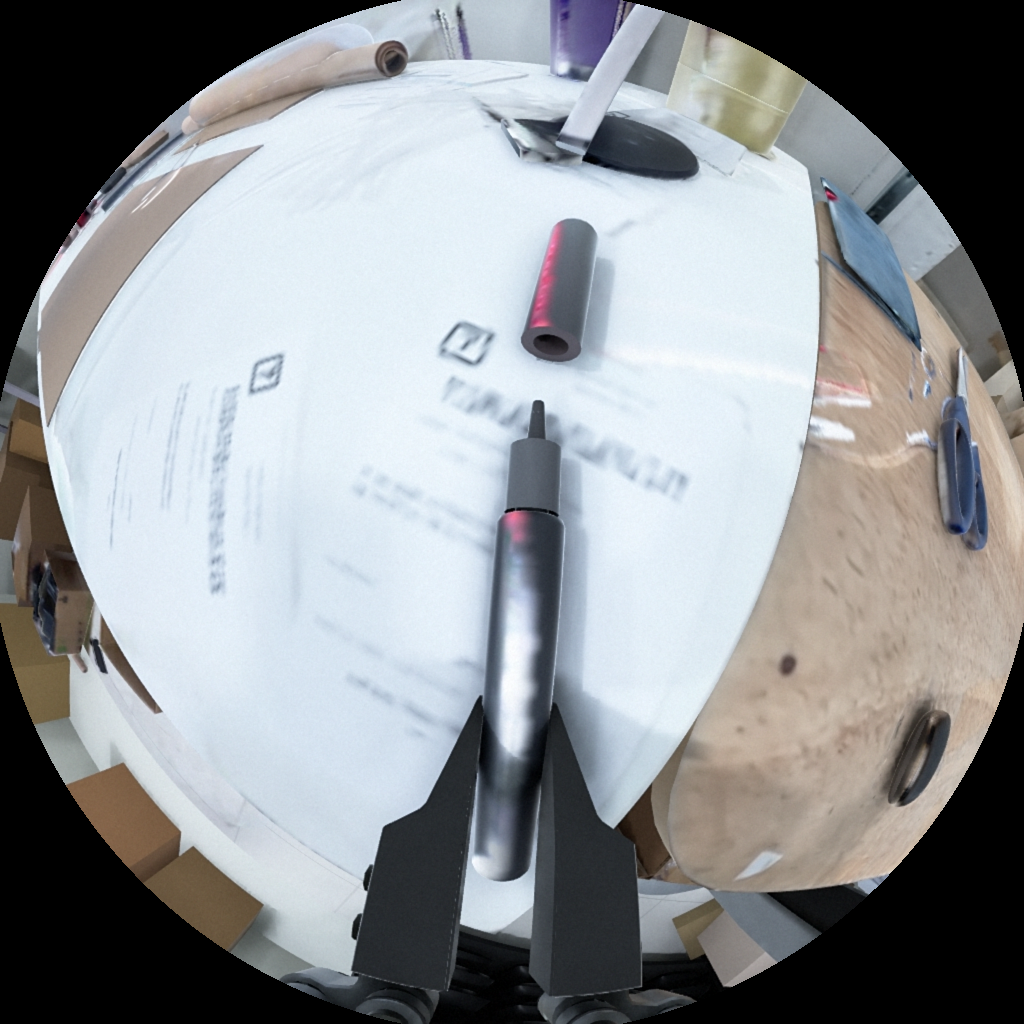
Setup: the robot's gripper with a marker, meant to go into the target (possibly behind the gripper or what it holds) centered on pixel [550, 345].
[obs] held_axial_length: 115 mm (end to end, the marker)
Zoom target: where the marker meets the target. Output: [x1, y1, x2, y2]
[390, 280, 650, 540]
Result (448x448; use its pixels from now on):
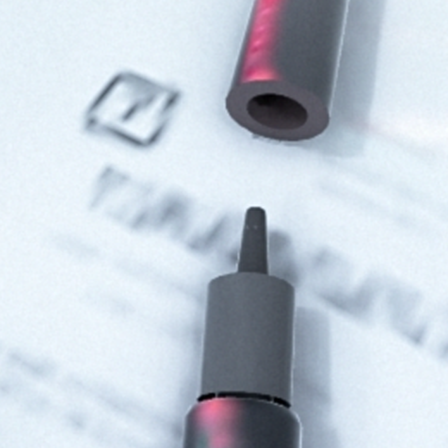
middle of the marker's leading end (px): (256, 210)
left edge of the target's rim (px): (246, 105)
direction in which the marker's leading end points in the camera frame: [0.08, -0.97, 0.23]
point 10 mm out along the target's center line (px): (264, 168)
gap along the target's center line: 0.016 m
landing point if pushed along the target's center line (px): (275, 120)
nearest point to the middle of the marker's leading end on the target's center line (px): (257, 203)
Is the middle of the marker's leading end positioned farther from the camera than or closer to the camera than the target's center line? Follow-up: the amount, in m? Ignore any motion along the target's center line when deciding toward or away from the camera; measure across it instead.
0.002 m farther
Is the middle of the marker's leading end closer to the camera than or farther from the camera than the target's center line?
farther
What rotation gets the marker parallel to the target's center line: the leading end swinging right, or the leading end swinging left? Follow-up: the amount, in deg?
8 deg right
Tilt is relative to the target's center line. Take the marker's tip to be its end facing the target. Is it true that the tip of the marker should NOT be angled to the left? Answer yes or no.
yes
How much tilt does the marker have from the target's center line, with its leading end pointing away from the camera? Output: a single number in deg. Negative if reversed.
6
